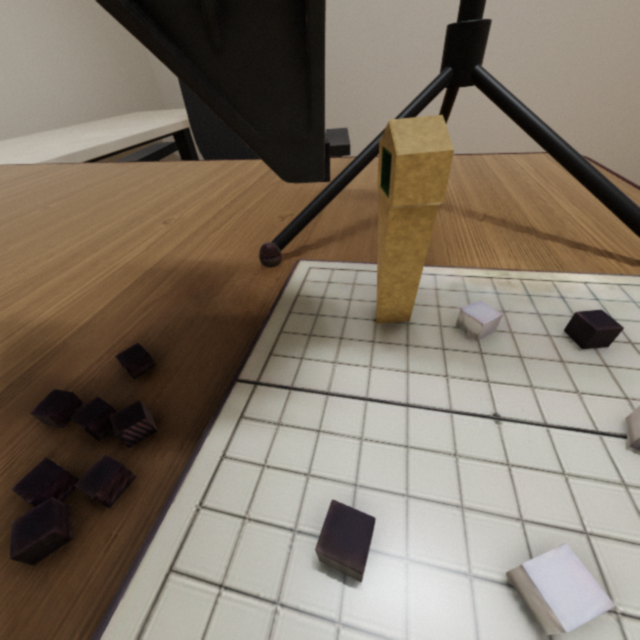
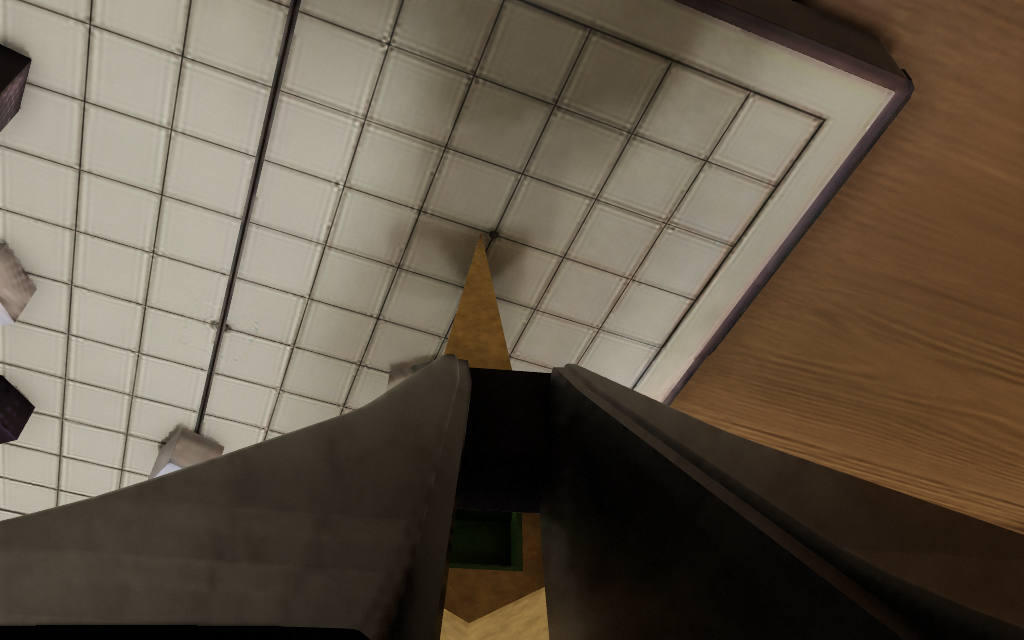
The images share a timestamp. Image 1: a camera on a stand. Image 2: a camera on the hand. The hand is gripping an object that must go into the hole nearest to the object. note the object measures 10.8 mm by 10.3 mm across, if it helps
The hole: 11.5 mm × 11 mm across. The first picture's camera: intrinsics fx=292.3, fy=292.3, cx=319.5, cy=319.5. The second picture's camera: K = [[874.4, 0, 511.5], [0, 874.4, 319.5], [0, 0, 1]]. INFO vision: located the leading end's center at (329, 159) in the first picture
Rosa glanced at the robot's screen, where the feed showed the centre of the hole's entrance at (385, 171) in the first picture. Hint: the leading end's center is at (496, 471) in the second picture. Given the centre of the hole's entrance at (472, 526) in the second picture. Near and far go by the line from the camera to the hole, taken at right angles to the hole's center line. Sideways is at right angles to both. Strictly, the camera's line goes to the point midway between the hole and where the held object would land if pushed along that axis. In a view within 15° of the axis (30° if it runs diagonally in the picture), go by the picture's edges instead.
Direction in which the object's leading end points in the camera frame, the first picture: [1.00, -0.06, 0.01]
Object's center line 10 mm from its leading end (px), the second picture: (506, 414)
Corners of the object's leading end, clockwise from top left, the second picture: (449, 431), (543, 437), (546, 514), (445, 508)
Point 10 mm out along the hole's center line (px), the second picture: (478, 478)
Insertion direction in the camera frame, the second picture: [-0.11, 0.74, 0.67]
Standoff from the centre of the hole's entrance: 0.0175 m
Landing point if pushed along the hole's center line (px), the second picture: (483, 559)
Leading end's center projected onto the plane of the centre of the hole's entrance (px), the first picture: (385, 153)

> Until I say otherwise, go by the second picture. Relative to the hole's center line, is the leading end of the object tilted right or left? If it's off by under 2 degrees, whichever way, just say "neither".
neither

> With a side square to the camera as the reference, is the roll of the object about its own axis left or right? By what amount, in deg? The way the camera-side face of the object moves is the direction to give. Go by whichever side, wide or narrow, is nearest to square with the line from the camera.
Right, 7.5 degrees

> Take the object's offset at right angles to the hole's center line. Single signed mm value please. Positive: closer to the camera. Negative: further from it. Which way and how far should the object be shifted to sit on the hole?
-4.6

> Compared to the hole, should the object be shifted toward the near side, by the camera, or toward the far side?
Toward the far side, 4.6 mm.

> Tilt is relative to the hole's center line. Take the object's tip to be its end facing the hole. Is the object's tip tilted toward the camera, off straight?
No.

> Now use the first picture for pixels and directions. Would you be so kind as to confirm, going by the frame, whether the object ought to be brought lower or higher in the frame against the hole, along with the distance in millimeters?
Lower, 5.0 mm
